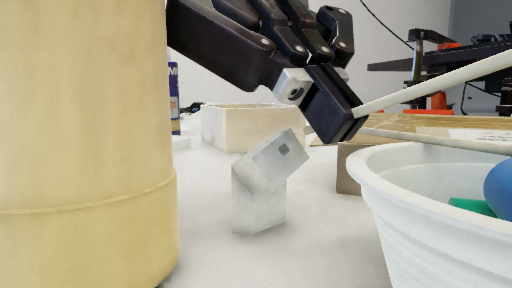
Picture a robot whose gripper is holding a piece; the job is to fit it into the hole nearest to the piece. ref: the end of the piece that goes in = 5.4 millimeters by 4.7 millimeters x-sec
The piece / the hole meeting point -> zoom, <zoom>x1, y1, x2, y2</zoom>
<zoom>240, 90, 340, 190</zoom>
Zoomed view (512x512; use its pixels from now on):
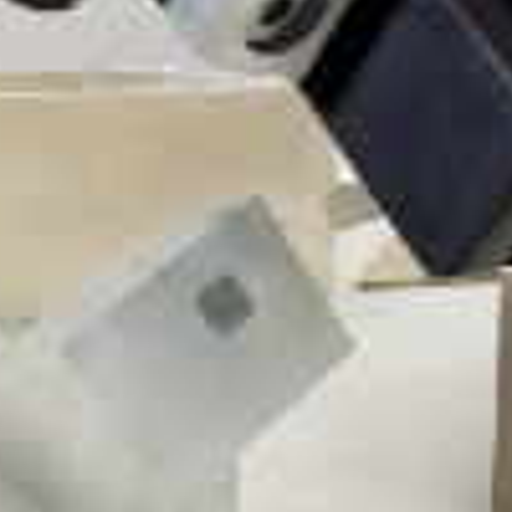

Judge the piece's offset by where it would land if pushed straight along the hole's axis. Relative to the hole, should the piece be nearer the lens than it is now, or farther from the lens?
Nearer

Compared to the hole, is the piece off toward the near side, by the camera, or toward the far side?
Toward the far side, 5.8 mm.

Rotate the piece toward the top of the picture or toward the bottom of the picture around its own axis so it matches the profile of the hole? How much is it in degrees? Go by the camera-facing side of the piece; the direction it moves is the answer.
Can't tell exactly from this view: somewhere between 3° up and 29° down. I'd look again from closer, or from another side.

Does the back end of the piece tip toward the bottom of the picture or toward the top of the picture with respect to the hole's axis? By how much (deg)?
Unclear from this view: probably between 12° up and 32° down. I'd look again from closer, or from another side.

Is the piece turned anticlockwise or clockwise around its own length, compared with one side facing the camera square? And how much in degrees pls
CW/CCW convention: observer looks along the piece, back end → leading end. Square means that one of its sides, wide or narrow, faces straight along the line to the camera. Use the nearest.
Unclear from this view: probably between 18° clockwise and 14° anticlockwise. A closer look or another angle would help.
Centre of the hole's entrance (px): (225, 305)
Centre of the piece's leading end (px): (342, 207)
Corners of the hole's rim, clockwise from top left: (191, 298), (229, 267), (258, 311), (220, 343)
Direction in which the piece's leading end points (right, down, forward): [-0.49, 0.19, 0.85]
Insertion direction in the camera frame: [-0.49, 0.21, 0.85]
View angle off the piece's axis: 41°
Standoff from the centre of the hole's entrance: 18.4 mm
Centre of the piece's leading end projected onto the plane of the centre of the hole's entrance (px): (245, 244)
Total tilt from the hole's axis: 1°
